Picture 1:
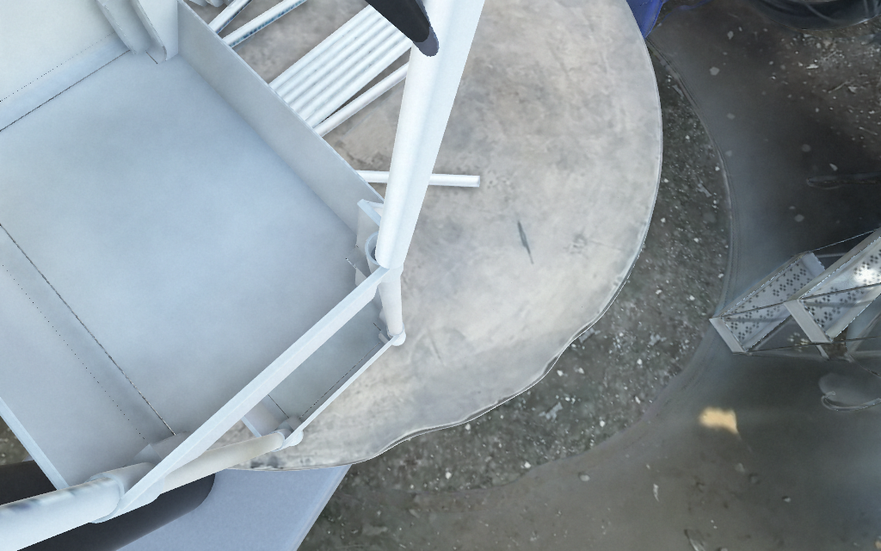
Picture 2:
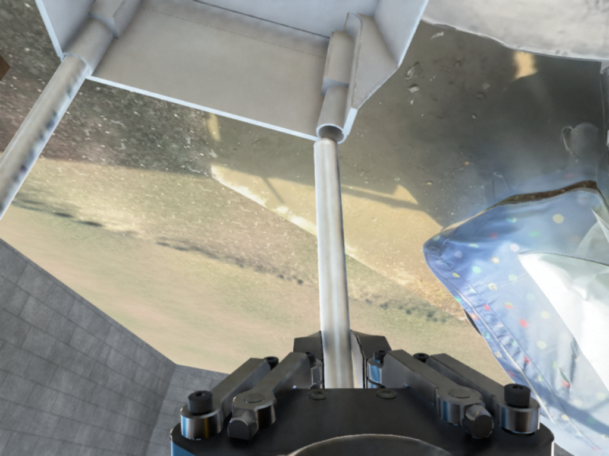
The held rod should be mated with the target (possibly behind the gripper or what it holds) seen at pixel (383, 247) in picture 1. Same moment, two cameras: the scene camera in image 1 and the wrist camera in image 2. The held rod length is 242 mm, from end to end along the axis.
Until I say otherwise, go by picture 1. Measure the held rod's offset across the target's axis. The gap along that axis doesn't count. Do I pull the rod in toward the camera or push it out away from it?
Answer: Push it out away from the camera, 6 mm.

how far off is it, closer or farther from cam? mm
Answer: closer, 6 mm

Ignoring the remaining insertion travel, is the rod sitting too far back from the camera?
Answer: No.

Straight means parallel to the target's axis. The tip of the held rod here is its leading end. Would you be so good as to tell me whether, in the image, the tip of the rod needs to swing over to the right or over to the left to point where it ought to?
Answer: It needs to swing 10° over to the right.

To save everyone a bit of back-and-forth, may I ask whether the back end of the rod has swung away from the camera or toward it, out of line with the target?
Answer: Away

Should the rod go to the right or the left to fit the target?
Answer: It should go to the left.

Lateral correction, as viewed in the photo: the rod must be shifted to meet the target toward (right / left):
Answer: Left
